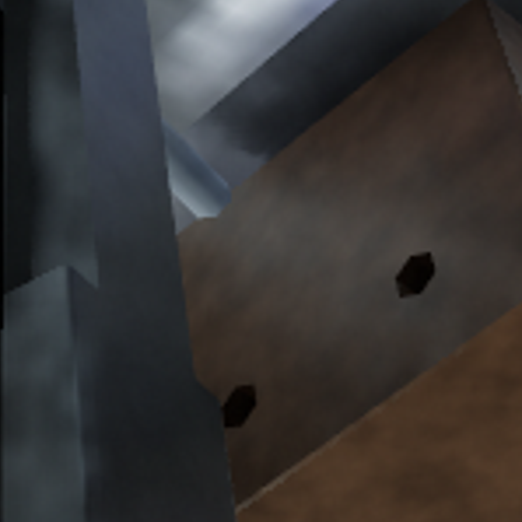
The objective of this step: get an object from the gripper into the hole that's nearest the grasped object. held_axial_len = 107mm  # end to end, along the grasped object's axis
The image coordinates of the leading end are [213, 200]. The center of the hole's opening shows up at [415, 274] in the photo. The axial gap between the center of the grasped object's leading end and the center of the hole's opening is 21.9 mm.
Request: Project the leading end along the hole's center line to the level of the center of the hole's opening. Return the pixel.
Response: [362, 301]

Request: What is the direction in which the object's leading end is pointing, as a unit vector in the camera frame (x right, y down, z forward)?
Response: [0.57, 0.60, 0.56]

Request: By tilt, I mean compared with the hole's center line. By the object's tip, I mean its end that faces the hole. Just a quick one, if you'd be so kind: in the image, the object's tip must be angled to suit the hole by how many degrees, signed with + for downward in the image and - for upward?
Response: -9°

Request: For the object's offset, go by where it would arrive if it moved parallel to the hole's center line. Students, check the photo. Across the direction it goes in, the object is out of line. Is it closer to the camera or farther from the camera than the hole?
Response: Farther

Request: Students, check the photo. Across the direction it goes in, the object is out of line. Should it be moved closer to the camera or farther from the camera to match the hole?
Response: Closer

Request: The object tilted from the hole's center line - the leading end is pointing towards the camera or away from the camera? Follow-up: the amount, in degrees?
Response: away, 7 degrees

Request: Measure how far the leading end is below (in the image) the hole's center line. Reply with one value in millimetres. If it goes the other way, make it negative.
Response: 5.3

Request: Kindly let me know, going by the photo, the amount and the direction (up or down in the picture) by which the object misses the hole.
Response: Down, 5.3 mm

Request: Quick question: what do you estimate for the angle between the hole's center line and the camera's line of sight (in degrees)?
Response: 51 degrees

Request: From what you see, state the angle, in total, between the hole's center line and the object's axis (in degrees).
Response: 11 degrees
